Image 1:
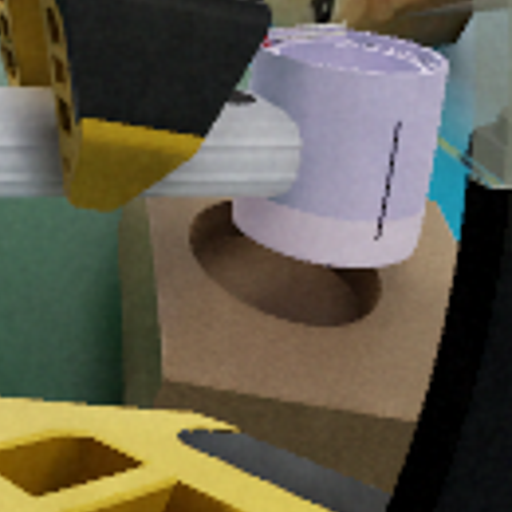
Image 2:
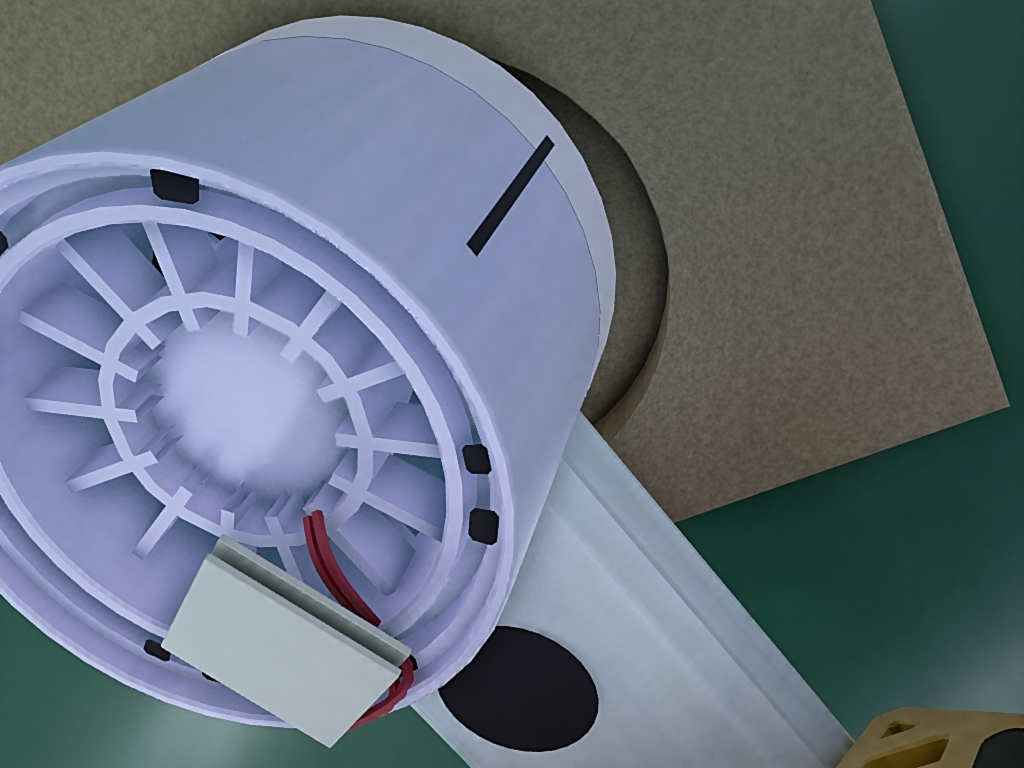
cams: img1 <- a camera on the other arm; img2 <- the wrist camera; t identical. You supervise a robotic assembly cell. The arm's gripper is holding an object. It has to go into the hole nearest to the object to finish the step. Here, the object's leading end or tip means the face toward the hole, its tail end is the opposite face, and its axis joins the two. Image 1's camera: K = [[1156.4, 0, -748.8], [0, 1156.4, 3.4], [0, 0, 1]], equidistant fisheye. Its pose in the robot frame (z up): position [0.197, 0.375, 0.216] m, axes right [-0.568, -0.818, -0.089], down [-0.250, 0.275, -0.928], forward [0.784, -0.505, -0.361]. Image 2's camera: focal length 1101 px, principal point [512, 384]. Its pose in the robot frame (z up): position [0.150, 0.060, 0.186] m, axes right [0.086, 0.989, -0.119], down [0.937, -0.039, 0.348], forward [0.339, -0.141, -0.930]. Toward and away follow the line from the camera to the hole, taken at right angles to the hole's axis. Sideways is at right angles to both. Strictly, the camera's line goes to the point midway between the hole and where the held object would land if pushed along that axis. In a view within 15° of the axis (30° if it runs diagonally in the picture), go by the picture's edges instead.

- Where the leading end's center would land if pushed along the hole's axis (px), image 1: [312, 262]
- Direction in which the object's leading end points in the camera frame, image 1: [0.06, 0.98, 0.17]
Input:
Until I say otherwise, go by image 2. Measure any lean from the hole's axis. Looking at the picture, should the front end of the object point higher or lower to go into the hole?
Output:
lower
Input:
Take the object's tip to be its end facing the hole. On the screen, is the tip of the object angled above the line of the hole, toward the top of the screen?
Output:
Yes
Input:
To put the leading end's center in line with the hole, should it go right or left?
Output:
Right
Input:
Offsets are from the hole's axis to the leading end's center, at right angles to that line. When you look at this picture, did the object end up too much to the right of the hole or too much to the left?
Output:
left
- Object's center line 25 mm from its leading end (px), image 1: [338, 148]
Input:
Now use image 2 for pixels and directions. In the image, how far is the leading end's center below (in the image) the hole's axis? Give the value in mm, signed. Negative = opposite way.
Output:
-8
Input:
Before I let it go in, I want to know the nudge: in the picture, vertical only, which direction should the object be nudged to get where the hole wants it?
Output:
Down
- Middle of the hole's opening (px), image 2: [431, 295]
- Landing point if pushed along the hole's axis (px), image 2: [401, 238]
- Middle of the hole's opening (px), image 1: [286, 258]
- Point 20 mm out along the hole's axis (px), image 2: [402, 337]
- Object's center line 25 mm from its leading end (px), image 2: [310, 340]
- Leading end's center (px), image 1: [323, 230]
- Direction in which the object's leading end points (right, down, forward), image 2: [0.24, -0.48, 0.84]
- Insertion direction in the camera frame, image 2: [0.12, -0.35, 0.93]
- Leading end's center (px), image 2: [384, 256]
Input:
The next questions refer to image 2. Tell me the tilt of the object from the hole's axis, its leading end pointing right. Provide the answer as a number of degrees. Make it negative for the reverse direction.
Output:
7
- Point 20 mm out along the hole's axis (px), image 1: [306, 200]
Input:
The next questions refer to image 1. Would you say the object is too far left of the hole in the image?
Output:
No
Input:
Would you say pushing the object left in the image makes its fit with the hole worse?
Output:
No
